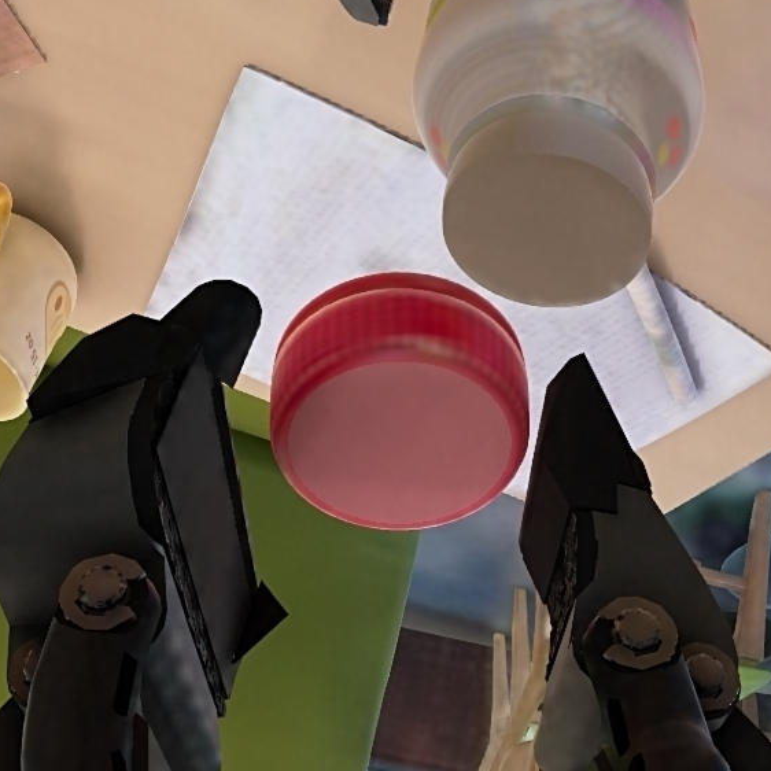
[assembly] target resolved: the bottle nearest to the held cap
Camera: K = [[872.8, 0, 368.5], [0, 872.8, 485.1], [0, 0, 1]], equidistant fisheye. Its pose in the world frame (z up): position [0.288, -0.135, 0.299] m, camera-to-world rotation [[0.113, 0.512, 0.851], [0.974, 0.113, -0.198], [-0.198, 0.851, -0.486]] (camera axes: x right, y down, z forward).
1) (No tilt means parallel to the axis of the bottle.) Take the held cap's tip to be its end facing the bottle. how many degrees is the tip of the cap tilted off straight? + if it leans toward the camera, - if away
-15°
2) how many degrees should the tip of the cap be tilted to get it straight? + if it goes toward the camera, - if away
+15°
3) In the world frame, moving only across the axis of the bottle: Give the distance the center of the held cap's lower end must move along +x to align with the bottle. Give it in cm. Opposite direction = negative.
-0.6
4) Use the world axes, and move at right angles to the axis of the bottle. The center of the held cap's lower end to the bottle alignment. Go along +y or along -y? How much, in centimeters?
+y, 2.2 cm
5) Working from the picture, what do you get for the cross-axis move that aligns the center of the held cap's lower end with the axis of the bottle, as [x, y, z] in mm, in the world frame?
[-6.5, 21.7, 0.0]
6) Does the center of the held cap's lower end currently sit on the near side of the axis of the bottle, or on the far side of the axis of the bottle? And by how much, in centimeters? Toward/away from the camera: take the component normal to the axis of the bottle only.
Far side, 0.9 cm
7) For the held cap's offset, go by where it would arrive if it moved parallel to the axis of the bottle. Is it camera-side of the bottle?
No.
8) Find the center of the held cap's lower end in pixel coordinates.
(399, 376)
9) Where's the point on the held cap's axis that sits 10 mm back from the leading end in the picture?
(399, 416)
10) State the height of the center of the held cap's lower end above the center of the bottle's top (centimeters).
2.9 cm
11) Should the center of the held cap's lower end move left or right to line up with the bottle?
Right
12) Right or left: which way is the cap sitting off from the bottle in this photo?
left
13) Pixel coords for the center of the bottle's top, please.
(545, 237)
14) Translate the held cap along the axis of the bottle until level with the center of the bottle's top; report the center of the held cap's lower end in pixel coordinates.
(427, 253)
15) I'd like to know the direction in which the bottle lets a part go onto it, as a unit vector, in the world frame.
[0.00, 0.00, -1.00]
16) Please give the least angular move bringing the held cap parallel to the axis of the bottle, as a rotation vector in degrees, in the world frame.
[11, 13, 0]
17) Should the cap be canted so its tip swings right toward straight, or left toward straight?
Right
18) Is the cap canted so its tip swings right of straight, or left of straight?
Left
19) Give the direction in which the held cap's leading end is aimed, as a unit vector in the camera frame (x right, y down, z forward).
[0.02, -0.72, 0.69]
